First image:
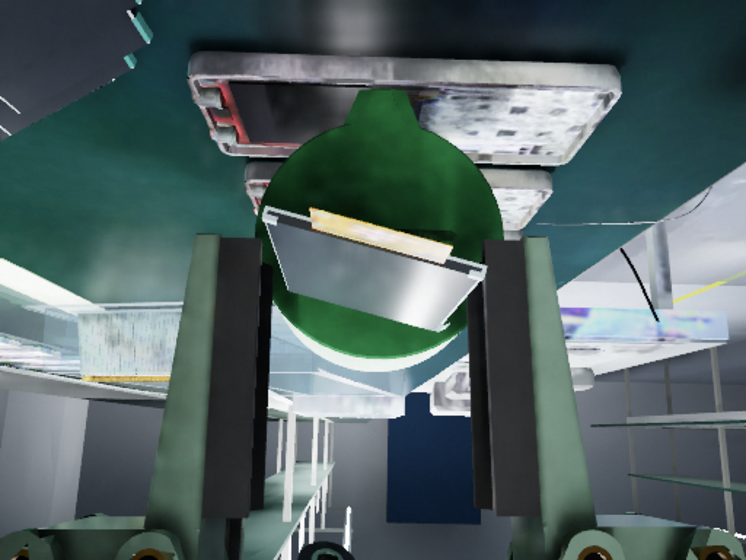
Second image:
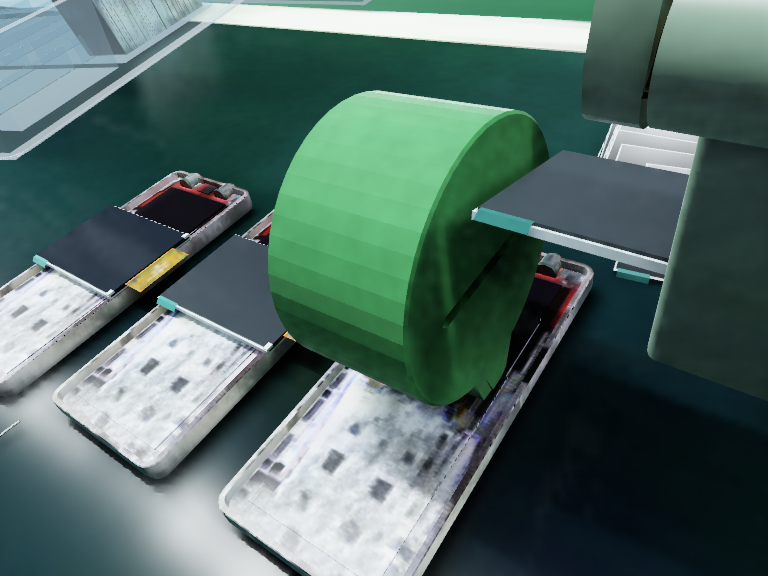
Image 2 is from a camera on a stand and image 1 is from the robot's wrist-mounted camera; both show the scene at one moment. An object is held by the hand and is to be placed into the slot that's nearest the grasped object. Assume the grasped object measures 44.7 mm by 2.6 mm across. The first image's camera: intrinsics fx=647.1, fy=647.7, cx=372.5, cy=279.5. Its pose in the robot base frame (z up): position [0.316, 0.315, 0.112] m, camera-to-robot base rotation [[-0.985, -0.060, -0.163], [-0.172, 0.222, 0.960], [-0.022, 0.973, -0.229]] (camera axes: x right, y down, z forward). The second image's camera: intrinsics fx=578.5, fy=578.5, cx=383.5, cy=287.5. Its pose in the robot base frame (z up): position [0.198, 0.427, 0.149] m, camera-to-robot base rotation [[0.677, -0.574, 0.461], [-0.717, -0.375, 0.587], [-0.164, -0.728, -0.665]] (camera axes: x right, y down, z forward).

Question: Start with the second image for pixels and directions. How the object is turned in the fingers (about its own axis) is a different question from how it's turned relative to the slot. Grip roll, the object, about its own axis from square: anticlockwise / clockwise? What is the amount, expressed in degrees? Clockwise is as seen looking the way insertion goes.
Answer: 15° clockwise
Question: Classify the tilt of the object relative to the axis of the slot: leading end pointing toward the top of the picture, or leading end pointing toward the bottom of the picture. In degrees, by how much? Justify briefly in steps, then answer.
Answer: Leading end at (518, 181)
20 mm back along its center line: (611, 202)
If it were straight, that would be at (612, 200)
The difference has a component of 1.7 px toward the bottom of the picture
At about 5.2 px/mm, that's 1.7 / 5.2 = 0.3 mm
Its rear end leans asin(0.3 / 20) = 1° that way, so its leading end points toward the top of the picture
Answer: 1° up
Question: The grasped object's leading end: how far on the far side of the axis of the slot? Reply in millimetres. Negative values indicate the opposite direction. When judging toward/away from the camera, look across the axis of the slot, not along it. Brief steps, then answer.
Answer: The second image: leading end at (518, 181), slot at (490, 266)
The first image: leading end at (366, 308), slot at (380, 234)
Let g be the gap along the axis, d the offset away from the second image's camera, and s the offset downward in the second image
s ≈ -20.1 mm
In the second image it looks 0.3 mm out along the axis: 0.93 g + 0.37 d + 0.03 s = 0.3
In the first image it looks -1.0 mm across the axis (right is positive): -0.82 d + 0.57 s = -1.0
Solving: g = 6.0 mm, d = -12.8 mm
Answer: -12.8
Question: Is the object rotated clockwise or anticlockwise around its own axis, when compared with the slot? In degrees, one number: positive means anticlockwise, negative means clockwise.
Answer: -14
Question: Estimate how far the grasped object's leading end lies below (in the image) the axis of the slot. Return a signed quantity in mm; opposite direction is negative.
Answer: -20.1
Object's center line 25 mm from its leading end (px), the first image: (369, 287)
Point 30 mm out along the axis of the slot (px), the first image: (385, 197)
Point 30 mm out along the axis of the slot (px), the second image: (614, 303)
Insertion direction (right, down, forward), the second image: [-0.81, -0.29, 0.52]
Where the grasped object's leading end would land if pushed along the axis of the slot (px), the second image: (493, 176)
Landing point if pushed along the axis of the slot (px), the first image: (365, 312)
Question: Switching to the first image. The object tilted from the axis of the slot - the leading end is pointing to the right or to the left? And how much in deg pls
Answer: 0°
